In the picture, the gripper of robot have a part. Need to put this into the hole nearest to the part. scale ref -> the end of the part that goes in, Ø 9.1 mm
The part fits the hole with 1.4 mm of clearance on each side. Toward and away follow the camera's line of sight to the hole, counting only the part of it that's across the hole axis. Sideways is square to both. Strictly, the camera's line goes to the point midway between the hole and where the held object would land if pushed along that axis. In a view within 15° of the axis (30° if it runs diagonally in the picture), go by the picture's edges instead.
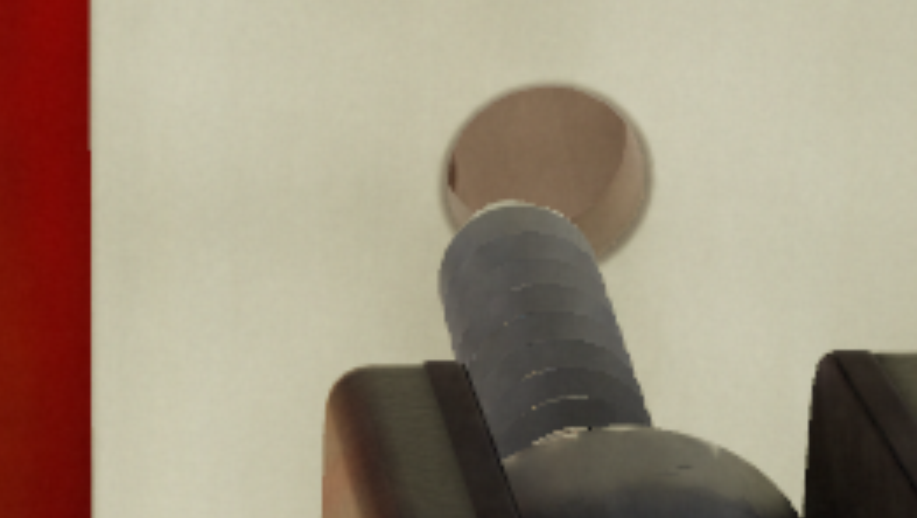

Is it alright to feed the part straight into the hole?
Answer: Not yet. Tilt the part's tail end 4° toward the viewer, pivoting on its leading end. Shift the part 3.3 mm to the right and 2.1 mm away from the viewer. Then push it straight in.
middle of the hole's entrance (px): [546, 182]
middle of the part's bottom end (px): [507, 244]
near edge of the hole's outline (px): [517, 94]
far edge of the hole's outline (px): [575, 269]
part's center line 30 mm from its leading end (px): [579, 487]
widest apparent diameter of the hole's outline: 200 px
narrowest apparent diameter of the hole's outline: 182 px
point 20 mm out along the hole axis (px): [588, 300]
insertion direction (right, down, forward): [0.06, -0.36, 0.93]
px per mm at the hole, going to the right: 16.4
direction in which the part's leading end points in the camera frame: [0.04, -0.42, 0.91]
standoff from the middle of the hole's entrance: 13.1 mm
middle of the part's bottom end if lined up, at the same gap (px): [573, 257]
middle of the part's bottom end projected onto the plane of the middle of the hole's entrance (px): [484, 169]
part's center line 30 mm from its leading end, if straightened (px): [571, 451]
